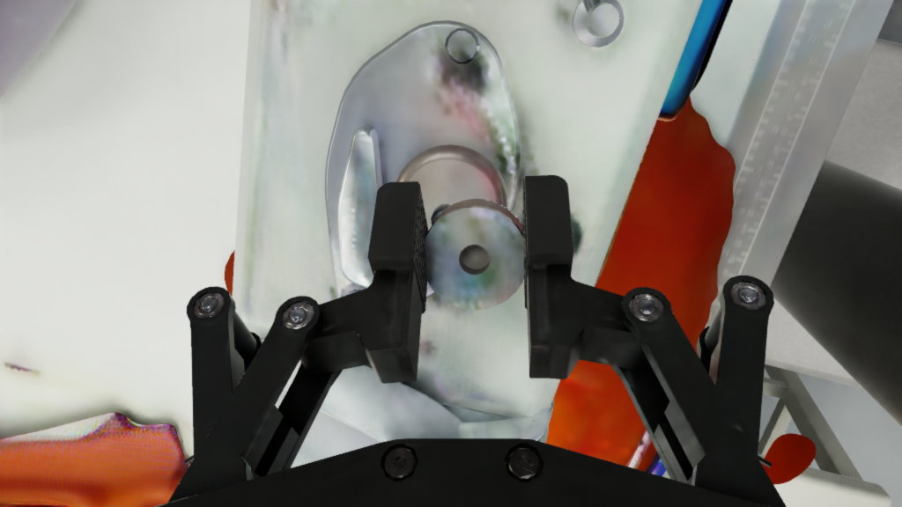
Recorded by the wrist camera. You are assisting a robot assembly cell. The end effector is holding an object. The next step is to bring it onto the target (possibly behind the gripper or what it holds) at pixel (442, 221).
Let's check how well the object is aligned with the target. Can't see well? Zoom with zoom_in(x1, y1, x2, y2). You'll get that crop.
zoom_in(390, 190, 530, 330)
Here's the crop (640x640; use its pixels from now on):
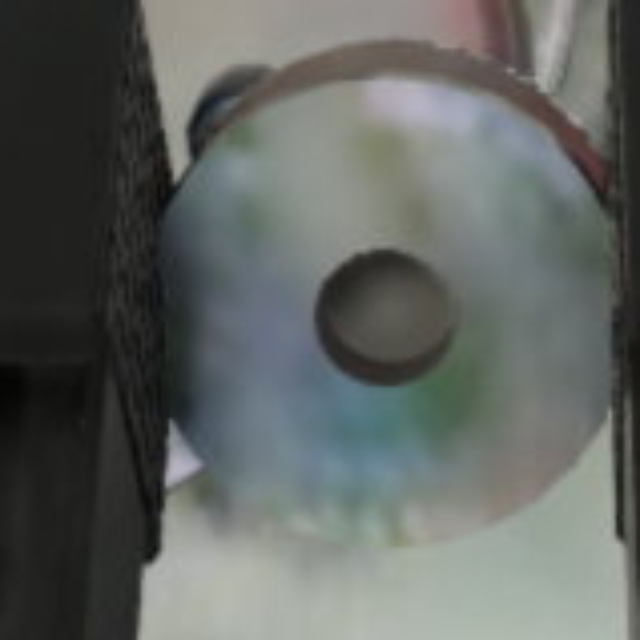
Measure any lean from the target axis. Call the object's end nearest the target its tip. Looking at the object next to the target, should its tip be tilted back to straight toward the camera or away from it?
Its tip should be tilted back toward the camera.
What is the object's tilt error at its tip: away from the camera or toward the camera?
The tip is off by 4° away from the camera.
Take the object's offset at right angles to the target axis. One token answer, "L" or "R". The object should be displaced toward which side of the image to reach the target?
L
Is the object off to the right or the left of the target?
It's off to the right.
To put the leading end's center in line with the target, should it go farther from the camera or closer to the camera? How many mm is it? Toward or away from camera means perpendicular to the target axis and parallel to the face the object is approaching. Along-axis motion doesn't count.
1.5 mm closer
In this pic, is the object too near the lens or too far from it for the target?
Too far
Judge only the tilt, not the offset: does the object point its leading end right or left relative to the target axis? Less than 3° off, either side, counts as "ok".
ok
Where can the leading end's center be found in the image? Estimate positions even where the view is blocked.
(396, 268)
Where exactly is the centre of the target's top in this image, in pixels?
(240, 143)
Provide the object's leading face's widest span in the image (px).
463
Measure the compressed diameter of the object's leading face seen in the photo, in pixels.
446
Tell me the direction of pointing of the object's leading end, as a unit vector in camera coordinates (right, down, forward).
[0.09, -0.28, 0.96]
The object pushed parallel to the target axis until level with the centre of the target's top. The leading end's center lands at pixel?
(404, 211)
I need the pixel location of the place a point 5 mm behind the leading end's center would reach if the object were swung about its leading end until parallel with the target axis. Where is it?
(391, 306)
